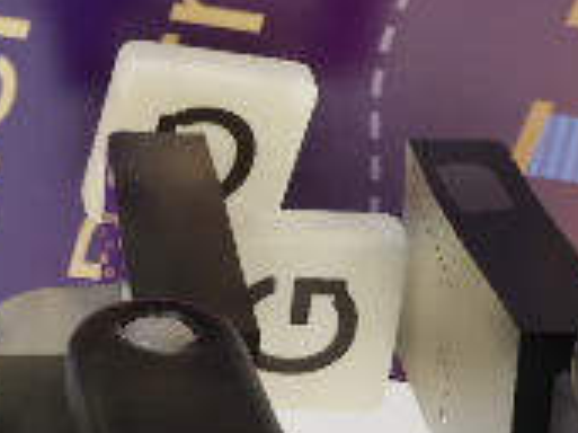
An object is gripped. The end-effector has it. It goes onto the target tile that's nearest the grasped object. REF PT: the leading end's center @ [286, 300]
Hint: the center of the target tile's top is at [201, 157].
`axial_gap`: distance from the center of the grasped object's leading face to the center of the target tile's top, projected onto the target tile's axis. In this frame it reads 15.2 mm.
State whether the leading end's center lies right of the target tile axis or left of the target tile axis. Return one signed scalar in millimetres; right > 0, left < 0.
+3.9

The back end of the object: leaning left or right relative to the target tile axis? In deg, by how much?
Left, 2 degrees

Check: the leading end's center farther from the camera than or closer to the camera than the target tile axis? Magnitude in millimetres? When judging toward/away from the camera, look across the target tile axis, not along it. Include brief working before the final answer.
Leading end at [286, 300], target tile at [201, 157]
Gap along the axis ≈ 15.2 mm
Pushed straight on, it lands at [256, 202]
Its miss has a component of 58.8 px farther from the camera
Scale that way ≈ 8.25 px/mm
Offset = 58.8 / 8.25 = 7.1 mm
So: Farther, 7.1 mm

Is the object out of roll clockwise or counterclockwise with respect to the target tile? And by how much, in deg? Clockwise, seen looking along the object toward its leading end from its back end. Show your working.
Across its leading end, its midline runs from [181, 295] to [390, 304]
Matched to the target tile, that would run from [184, 282] to [387, 317]
So it's rolled about 8° counterclockwise
So: Counterclockwise, 8 degrees

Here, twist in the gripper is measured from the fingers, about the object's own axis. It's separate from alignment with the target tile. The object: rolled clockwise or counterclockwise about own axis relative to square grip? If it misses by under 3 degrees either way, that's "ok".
ok

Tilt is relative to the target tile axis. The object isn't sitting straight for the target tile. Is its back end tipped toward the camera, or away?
Toward

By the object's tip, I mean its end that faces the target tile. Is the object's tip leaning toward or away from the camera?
It's leaning away from the camera.

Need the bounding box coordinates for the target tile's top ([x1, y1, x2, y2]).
[81, 59, 324, 248]

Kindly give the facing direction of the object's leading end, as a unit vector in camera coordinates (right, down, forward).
[0.00, -0.42, 0.91]

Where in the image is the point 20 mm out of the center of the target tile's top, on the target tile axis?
[236, 286]

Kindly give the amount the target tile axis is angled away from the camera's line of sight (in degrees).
36 degrees

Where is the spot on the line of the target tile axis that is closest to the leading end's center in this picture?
[227, 253]
